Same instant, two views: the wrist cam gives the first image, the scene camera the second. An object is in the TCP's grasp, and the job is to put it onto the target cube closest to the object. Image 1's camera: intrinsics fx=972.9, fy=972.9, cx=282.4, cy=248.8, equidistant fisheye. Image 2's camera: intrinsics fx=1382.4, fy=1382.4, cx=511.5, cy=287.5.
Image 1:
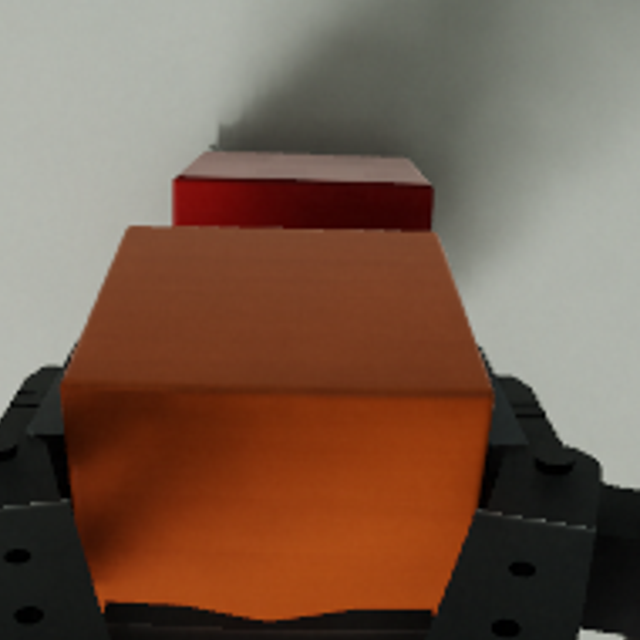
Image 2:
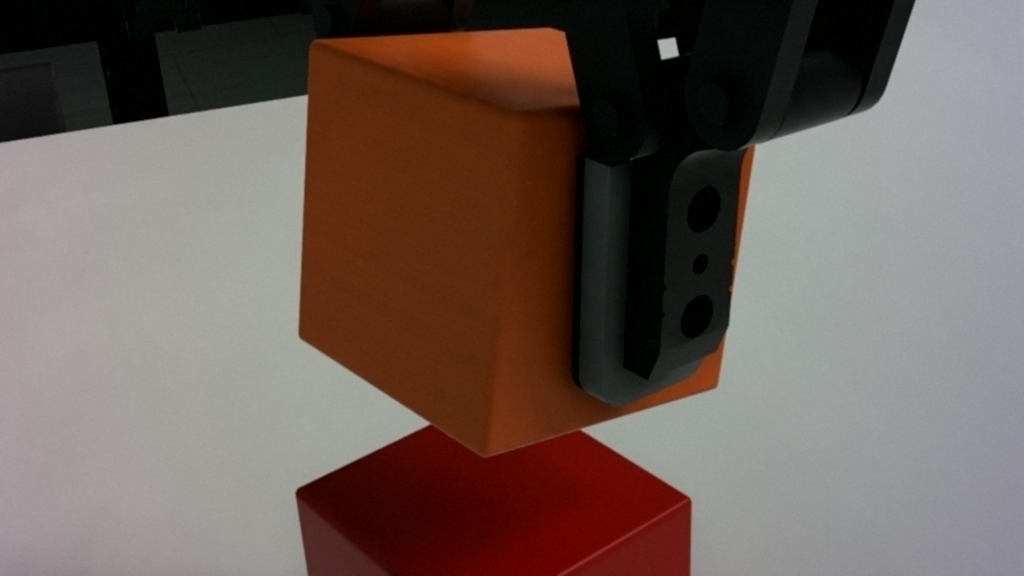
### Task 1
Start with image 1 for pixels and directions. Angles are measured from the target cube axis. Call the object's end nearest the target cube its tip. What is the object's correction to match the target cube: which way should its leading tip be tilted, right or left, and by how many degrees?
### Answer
Right, 2 degrees
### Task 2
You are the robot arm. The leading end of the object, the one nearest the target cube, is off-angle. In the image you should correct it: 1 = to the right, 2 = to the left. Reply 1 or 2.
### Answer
1
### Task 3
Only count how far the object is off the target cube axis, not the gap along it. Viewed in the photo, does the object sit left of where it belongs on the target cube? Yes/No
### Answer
Yes
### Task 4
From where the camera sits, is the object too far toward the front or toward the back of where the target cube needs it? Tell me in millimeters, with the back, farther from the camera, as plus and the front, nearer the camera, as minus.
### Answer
+3.1 mm
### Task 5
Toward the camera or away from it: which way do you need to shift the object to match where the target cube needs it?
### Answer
Toward
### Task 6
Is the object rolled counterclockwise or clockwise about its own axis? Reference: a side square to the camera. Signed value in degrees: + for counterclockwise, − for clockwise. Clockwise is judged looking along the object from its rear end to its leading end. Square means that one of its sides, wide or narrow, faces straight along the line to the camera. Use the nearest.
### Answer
1
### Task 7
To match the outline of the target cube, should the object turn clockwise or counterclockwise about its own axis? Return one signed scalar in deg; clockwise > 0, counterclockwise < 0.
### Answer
0
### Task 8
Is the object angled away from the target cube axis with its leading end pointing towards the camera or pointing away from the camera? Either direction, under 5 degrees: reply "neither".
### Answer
Towards
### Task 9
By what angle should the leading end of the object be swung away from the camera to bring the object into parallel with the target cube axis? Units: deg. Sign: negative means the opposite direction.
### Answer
11
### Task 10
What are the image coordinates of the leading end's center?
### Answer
x=279, y=363
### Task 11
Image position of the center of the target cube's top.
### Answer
x=298, y=308
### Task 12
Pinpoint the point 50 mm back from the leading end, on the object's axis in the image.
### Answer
x=274, y=559
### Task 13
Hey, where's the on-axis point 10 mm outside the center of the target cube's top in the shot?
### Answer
x=298, y=322
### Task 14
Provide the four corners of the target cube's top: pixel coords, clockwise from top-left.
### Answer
x=171, y=176, x=435, y=185, x=418, y=430, x=171, y=421
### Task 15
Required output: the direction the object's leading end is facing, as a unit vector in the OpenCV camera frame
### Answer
[0.01, -0.39, 0.92]
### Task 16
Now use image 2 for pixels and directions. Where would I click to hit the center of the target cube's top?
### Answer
x=490, y=492
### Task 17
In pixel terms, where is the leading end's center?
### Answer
x=506, y=365
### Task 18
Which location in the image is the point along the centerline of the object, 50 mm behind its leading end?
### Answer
x=535, y=63
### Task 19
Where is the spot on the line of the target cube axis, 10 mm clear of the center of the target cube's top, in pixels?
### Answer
x=487, y=444
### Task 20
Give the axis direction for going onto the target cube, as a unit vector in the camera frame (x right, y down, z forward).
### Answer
[0.05, 0.88, 0.48]
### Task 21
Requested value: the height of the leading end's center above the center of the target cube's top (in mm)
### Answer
25.8 mm
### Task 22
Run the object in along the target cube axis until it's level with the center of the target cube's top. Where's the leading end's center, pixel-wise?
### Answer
x=513, y=492
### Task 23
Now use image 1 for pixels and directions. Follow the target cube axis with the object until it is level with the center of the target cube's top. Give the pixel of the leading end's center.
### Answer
x=284, y=322
